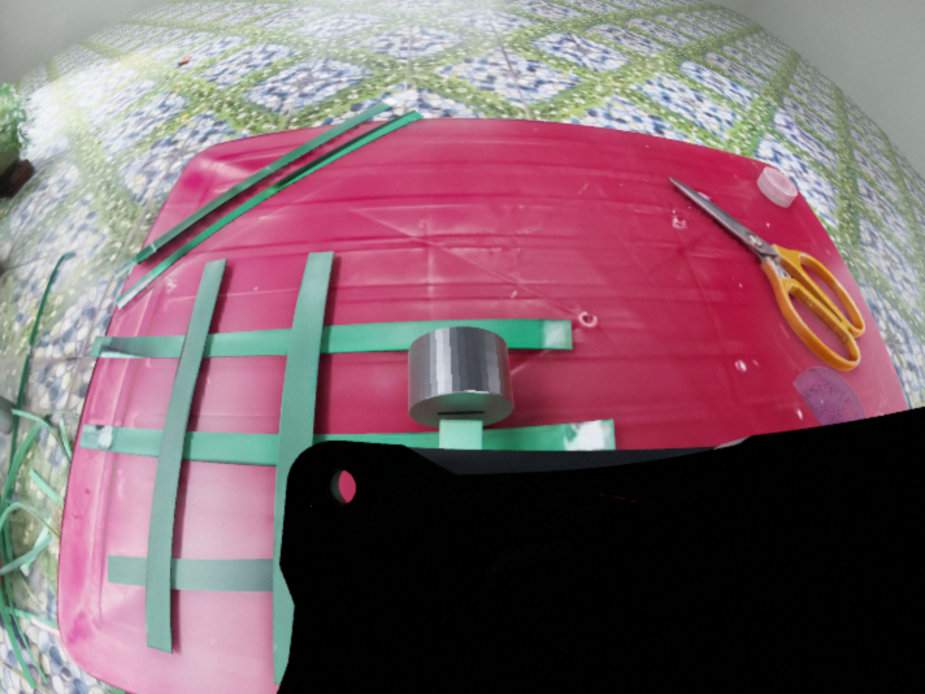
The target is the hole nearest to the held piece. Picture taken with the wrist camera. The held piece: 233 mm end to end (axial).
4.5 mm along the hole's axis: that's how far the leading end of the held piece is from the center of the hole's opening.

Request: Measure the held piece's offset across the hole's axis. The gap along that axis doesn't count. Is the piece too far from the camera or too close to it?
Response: Too close to the camera, by 4 mm.
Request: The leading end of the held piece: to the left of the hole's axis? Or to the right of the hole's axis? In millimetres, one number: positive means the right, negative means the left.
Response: 0
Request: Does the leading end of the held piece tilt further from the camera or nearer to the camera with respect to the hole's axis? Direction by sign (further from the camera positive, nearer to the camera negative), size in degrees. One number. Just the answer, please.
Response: 0
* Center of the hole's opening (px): [461, 412]
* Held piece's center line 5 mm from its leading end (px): [460, 433]
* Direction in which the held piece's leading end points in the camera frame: [0.03, -0.90, 0.44]
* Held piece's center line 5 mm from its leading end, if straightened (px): [461, 432]
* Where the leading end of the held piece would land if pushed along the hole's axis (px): [460, 409]
